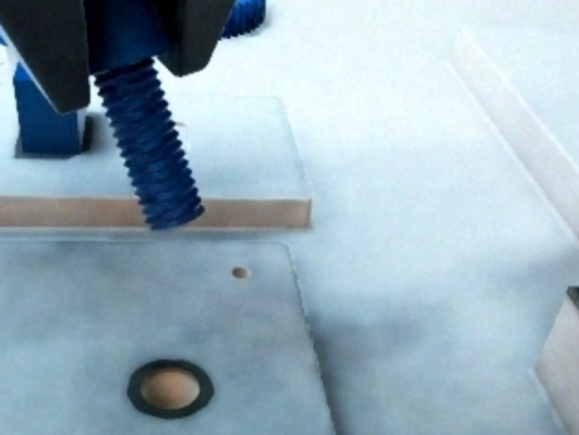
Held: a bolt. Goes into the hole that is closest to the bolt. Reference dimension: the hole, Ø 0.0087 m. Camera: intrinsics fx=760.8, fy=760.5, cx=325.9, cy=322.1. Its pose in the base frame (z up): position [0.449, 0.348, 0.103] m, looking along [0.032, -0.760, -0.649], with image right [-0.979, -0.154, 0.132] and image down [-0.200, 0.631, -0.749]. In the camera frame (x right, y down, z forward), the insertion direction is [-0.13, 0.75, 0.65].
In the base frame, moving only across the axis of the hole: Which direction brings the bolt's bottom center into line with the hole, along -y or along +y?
+y
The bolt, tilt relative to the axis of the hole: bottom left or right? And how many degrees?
Right, 19.1°
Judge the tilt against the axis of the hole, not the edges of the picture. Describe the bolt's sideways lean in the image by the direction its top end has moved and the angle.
Left, 19.1°
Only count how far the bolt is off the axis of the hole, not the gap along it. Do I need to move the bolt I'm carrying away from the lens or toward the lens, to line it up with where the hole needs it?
I need to move it toward the lens.
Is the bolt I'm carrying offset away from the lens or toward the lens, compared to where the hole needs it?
It's offset away from the lens.
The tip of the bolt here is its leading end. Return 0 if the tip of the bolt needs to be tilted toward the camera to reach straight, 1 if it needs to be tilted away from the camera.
1
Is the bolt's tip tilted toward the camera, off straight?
Yes.
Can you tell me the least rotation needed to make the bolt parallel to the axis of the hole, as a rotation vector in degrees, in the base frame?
[-12, -24, 0]
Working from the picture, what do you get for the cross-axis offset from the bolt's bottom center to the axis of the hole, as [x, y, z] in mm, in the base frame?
[-0.1, 2.8, 0.0]
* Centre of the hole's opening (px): (170, 388)
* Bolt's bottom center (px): (176, 218)
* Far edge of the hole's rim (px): (170, 367)
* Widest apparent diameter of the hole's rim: 59 px
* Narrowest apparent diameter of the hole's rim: 42 px
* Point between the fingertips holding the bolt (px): (113, 83)
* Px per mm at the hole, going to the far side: 4.7
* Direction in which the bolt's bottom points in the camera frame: [0.25, 0.87, 0.42]
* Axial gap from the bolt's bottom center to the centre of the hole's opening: 29 mm
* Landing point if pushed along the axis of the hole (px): (175, 375)
